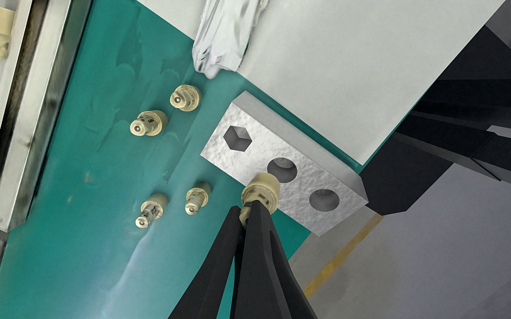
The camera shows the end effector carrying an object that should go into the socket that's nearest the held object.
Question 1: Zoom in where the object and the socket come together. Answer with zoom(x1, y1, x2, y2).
zoom(210, 110, 330, 230)
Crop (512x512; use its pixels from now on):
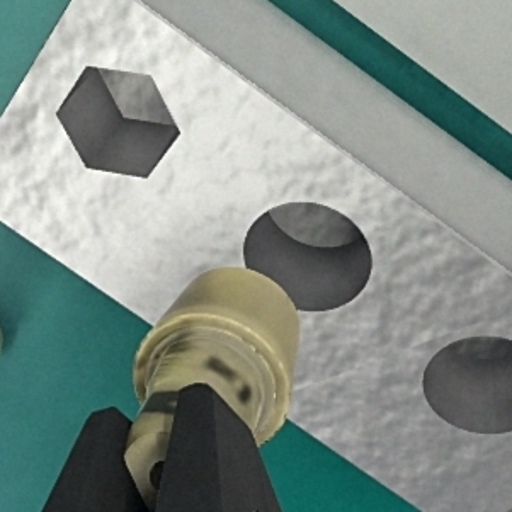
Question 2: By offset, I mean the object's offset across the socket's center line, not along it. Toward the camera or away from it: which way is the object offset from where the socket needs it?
Toward
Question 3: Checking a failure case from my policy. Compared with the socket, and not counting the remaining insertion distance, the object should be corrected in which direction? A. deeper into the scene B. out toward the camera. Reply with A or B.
A
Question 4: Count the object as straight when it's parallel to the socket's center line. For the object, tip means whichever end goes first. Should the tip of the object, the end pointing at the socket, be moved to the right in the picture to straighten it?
No
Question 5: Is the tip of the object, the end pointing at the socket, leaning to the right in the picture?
Yes
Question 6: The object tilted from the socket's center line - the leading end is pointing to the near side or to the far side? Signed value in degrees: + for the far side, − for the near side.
8
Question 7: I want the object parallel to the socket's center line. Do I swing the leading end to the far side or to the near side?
near side
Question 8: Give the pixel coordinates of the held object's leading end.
(237, 323)
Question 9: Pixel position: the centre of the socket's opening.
(306, 258)
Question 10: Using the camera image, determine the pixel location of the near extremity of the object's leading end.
(253, 268)
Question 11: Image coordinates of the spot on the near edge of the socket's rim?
(323, 204)
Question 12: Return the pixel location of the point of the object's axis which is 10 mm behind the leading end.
(224, 354)
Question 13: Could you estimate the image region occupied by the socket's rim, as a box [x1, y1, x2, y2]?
[243, 201, 372, 311]
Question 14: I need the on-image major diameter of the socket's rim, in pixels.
130
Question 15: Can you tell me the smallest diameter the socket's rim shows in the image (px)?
107
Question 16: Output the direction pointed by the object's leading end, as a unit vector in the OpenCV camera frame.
[0.24, -0.34, 0.91]
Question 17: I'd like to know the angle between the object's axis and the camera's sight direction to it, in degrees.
30
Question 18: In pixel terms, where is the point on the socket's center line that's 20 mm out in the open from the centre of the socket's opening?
(291, 319)
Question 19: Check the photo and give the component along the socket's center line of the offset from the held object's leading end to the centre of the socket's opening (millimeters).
32.9
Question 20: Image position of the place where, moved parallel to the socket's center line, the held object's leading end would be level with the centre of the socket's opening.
(271, 220)
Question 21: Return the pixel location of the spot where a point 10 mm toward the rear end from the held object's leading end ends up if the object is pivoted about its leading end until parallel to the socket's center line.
(225, 362)
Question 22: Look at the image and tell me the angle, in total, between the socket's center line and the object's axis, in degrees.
9
